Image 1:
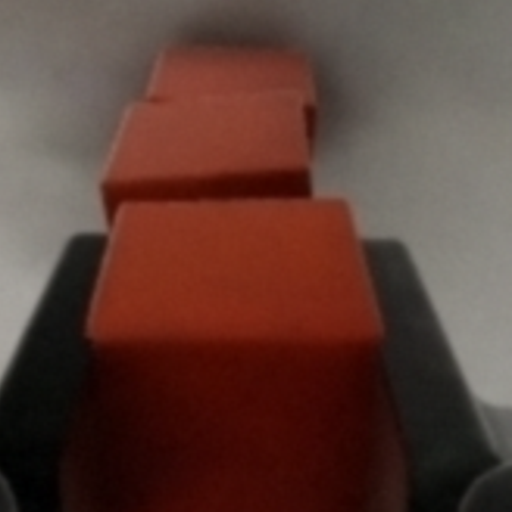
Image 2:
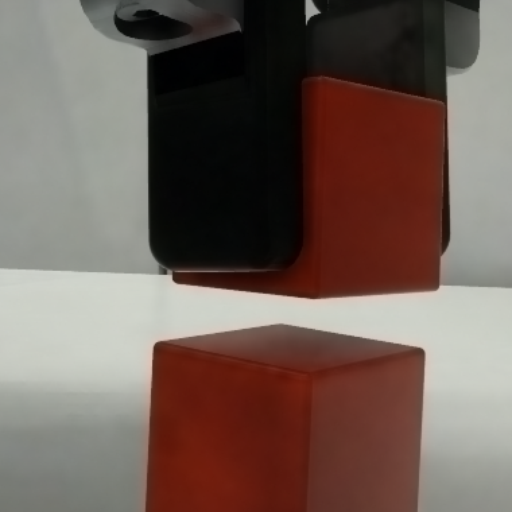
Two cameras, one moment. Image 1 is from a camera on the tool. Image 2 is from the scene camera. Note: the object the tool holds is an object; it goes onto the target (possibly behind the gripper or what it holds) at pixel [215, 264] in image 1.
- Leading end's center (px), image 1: (236, 294)
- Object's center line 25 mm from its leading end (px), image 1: (236, 450)
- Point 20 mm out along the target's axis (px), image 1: (206, 372)
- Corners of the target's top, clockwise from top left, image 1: (96, 183), (311, 166), (323, 339), (130, 350)
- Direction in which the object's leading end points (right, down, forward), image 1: [0.03, -0.41, 0.91]
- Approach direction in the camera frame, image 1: [0.05, -0.44, 0.90]
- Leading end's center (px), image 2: (307, 287)
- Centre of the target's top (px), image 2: (292, 344)
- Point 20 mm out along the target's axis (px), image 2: (299, 189)
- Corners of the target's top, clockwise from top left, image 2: (149, 340), (280, 321), (429, 347), (308, 374)
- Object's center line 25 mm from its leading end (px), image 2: (313, 99)
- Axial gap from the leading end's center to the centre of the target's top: 7 mm
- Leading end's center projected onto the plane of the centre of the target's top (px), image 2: (304, 341)
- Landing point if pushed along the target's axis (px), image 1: (238, 260)
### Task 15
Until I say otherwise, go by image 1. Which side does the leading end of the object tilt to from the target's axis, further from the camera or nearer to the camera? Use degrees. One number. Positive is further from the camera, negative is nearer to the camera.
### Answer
+2.3
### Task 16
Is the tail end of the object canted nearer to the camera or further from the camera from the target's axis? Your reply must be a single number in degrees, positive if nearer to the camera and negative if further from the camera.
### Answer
+2.3
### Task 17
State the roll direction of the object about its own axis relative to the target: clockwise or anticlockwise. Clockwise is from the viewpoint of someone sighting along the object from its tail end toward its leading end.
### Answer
Clockwise
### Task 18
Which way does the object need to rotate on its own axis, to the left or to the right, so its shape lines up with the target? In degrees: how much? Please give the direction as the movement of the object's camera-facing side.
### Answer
Left, 4.0 degrees
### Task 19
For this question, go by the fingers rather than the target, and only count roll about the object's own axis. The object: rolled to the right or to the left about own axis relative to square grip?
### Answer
Left
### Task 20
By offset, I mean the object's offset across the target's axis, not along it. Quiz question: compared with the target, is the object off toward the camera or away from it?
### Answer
Toward it
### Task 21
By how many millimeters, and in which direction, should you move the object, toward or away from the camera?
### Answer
1 mm away from the camera
